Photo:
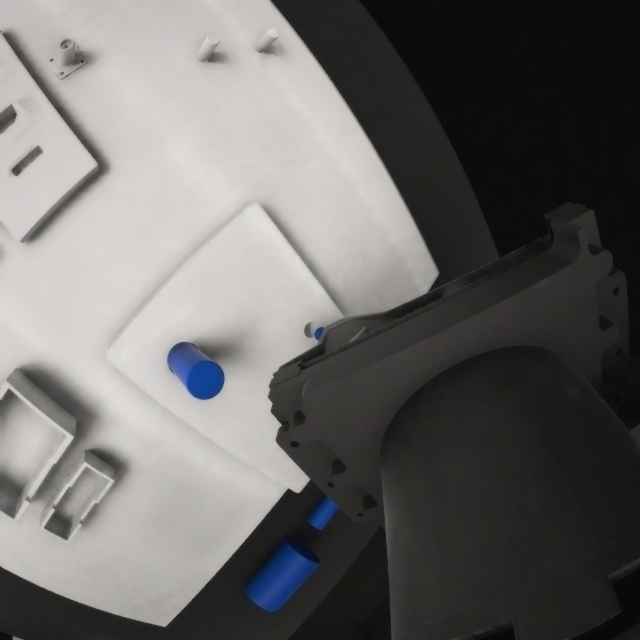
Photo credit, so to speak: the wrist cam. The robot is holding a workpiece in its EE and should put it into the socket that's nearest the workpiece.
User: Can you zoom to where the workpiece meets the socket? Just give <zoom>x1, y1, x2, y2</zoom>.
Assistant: <zoom>260, 290, 360, 390</zoom>
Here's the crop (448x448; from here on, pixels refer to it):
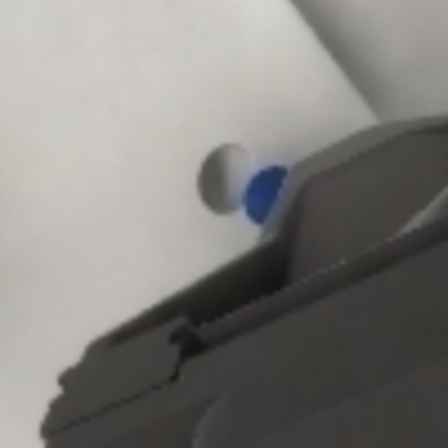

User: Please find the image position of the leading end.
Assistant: (271,196)

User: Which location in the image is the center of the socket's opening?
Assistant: (228,179)

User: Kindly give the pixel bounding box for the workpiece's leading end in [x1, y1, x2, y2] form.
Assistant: [242, 165, 299, 226]

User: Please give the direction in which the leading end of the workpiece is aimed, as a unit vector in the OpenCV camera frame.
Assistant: [-0.44, -0.16, 0.88]

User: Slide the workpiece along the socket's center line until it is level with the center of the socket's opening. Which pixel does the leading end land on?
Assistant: (250,190)

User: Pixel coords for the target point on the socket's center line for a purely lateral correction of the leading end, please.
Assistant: (248,184)

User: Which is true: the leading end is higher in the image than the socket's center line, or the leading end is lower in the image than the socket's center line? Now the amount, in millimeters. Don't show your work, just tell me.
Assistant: Lower, 0.8 mm

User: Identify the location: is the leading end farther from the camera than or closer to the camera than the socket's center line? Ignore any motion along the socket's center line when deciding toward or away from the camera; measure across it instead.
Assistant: Farther

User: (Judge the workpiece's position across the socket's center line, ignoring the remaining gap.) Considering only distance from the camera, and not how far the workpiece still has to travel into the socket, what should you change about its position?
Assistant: Move it closer to the camera

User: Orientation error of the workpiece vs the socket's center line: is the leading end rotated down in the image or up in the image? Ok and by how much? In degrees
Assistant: Can't tell exactly from this view: probably between 17° up and 12° down. I'd look again from closer, or from another side.

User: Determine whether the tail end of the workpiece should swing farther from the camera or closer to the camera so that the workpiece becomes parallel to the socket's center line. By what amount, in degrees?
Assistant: Can't tell exactly from this view: somewhere between 1° farther and 30° farther. I'd look again from closer, or from another side.

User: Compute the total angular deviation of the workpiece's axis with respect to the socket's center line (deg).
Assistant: 11°
